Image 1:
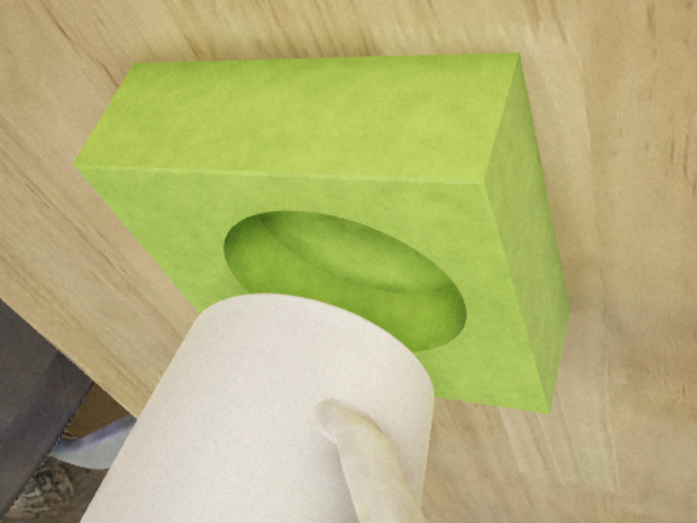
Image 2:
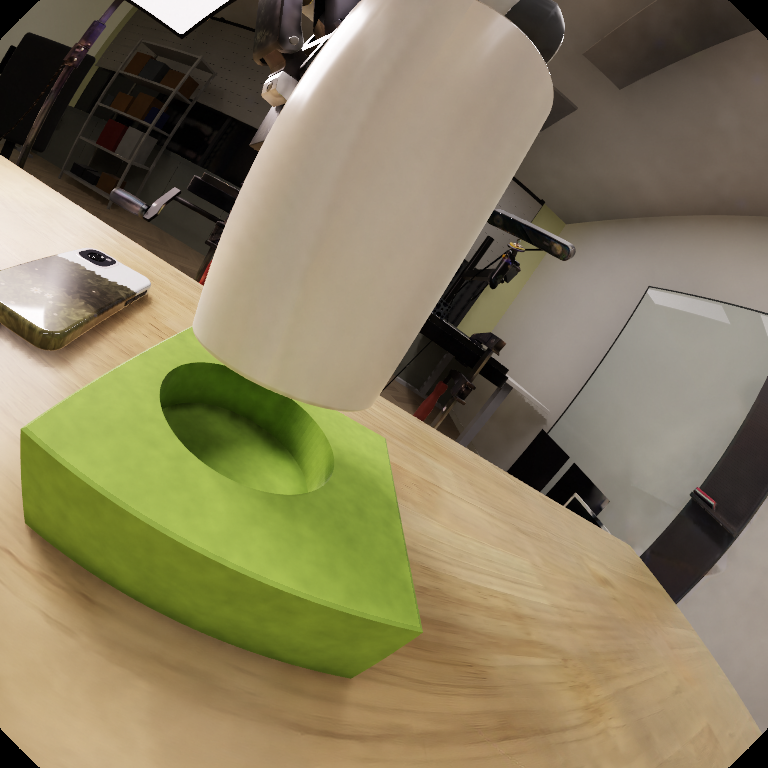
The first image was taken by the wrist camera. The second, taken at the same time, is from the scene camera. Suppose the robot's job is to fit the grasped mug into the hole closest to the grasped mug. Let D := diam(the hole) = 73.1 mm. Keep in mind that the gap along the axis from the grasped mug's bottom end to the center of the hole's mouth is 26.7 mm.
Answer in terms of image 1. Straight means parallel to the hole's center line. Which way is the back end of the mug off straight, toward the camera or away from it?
Toward the camera, by 8°.
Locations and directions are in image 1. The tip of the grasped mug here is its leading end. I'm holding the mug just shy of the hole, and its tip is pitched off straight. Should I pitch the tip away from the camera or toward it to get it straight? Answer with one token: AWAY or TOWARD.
TOWARD
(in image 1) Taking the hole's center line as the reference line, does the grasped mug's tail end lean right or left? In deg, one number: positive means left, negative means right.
-1
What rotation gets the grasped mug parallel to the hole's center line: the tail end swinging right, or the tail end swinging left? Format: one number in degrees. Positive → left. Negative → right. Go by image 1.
1
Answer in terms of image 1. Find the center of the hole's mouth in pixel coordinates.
[342, 288]
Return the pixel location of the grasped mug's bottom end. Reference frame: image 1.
[311, 369]
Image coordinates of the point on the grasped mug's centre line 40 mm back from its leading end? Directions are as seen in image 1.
[265, 505]
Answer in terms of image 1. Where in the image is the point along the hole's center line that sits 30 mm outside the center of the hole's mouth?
[308, 380]
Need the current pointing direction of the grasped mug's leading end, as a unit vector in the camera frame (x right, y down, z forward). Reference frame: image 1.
[0.26, -0.75, 0.61]
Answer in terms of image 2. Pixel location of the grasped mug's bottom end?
[284, 361]
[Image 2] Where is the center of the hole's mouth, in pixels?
[251, 419]
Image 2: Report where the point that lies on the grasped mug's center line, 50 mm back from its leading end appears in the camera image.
[348, 228]
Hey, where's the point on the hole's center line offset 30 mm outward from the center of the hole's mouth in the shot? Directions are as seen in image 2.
[289, 353]
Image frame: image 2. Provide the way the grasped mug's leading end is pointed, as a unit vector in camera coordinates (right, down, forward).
[-0.46, 0.87, 0.19]
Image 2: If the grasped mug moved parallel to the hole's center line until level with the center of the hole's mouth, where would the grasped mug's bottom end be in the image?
[251, 419]
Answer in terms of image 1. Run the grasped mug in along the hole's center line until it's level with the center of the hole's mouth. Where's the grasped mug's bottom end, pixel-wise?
[341, 288]
